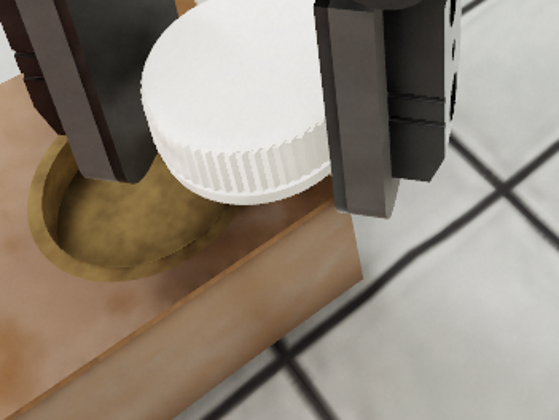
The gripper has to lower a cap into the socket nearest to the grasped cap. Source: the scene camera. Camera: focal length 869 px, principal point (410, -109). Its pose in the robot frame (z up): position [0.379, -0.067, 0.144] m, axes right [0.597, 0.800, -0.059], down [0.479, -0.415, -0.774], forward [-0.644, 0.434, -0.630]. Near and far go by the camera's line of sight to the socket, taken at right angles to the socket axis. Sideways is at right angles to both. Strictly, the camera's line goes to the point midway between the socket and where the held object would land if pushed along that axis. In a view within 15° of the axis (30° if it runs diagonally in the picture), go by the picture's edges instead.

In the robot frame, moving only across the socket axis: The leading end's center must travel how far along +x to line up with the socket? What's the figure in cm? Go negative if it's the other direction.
-1.36
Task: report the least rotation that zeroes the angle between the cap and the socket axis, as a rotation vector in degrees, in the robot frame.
[2, 1, 0]
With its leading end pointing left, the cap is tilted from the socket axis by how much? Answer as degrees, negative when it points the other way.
1
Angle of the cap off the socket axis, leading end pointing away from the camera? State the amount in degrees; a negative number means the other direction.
-1
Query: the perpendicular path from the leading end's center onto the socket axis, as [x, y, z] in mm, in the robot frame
[-13.6, -16.4, 0.0]
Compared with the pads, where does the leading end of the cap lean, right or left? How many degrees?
0°
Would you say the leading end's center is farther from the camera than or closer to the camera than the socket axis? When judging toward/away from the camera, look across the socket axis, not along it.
closer
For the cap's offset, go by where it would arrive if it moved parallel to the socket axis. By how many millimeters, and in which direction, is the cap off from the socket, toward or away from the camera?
10.4 mm toward the camera
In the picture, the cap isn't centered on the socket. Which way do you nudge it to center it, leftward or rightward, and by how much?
Leftward, 18.6 mm
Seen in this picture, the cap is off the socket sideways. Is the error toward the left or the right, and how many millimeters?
Toward the right, 18.6 mm
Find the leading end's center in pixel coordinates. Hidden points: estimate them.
(262, 114)
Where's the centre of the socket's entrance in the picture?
(144, 172)
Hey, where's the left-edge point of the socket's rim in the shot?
(42, 215)
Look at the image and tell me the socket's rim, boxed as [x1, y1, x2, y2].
[42, 91, 243, 267]
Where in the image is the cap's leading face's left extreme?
(161, 155)
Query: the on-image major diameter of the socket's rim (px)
215
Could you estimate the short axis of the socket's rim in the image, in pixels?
158
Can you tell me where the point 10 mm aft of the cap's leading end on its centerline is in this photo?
(251, 68)
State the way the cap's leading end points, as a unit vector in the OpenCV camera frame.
[0.05, 0.79, 0.61]
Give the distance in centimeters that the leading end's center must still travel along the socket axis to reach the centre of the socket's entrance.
1.48 cm
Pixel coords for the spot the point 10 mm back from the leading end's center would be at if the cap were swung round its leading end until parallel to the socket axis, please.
(250, 69)
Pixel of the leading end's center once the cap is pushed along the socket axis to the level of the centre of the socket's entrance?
(278, 173)
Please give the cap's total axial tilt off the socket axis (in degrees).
2
